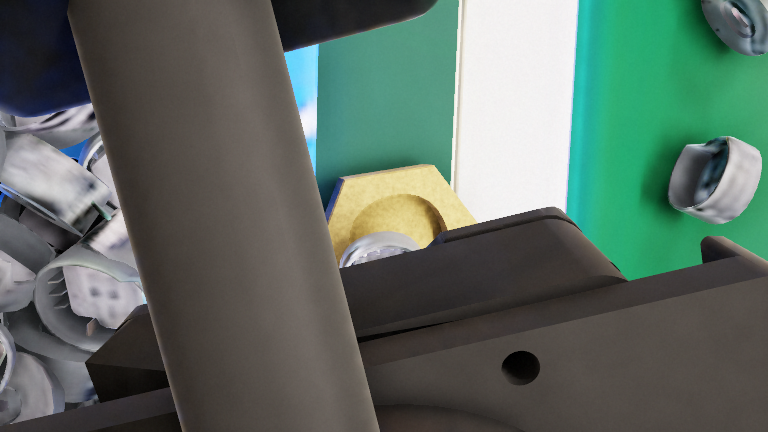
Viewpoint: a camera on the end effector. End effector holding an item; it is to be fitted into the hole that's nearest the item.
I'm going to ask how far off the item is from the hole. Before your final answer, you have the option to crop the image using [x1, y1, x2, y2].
[210, 122, 520, 432]
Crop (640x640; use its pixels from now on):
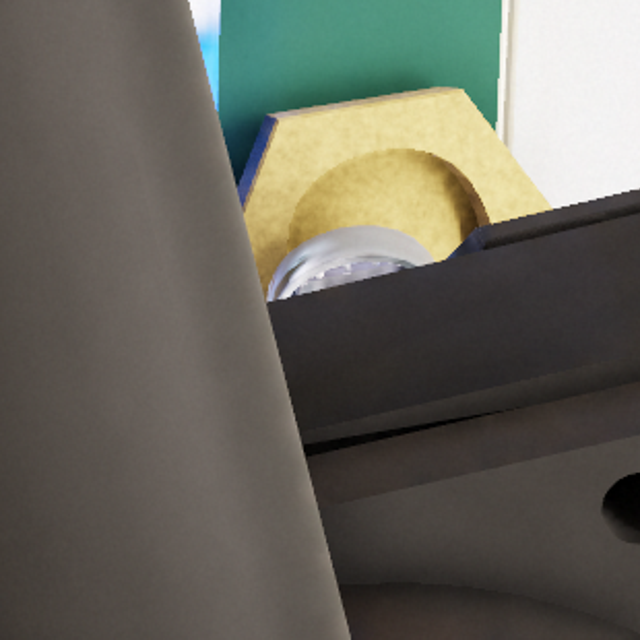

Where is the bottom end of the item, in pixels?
(361, 324)

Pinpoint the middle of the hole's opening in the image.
(394, 265)

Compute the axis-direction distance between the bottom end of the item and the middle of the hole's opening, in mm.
8.0 mm

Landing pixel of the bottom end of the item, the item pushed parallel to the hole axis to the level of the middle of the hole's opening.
(350, 313)

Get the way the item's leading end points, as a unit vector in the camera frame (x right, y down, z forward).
[-0.06, -0.26, 0.96]

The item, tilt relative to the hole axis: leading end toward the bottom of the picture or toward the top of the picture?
up

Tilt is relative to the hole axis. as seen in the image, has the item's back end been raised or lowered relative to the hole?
it's been lowered.

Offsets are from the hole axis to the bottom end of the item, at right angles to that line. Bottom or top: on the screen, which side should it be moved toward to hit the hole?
top

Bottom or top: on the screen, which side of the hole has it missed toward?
bottom
